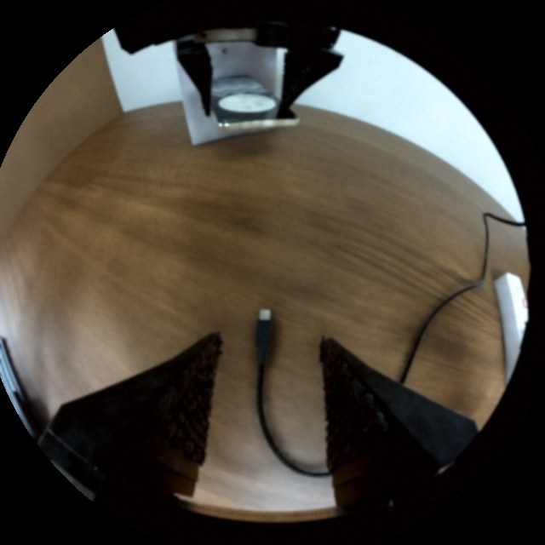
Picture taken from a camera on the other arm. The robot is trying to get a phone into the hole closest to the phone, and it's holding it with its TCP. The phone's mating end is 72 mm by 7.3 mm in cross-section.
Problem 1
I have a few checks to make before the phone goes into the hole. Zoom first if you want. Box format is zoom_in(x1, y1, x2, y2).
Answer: zoom_in(180, 40, 290, 150)
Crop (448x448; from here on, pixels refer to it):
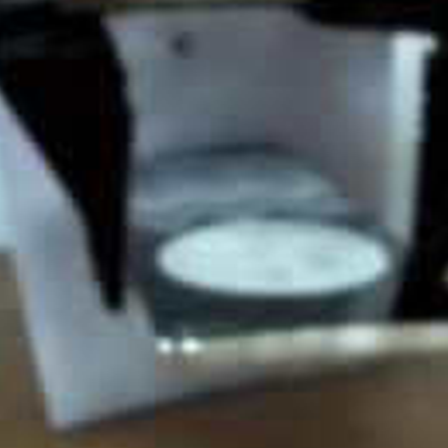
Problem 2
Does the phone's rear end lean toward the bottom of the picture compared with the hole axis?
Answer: Yes
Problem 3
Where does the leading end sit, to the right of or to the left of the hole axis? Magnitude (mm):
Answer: 2 mm left
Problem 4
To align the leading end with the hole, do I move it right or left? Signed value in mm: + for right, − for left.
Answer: 2
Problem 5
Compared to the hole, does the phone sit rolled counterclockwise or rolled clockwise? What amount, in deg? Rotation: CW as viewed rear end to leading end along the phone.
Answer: 3° clockwise
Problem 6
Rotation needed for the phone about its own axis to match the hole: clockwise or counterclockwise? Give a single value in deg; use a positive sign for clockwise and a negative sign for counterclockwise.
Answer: -3
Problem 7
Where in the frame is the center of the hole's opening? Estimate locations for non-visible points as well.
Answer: (192, 163)
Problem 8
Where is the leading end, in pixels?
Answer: (187, 163)
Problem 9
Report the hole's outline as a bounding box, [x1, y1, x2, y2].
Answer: [85, 141, 294, 193]
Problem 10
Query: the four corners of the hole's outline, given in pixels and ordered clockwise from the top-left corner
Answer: (85, 171), (293, 141), (294, 162), (88, 193)
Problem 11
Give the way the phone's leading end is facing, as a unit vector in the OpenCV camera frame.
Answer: [-0.34, -0.89, 0.31]
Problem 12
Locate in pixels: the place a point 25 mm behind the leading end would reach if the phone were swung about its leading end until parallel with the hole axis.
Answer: (201, 171)
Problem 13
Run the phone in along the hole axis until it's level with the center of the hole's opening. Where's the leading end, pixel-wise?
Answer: (187, 163)
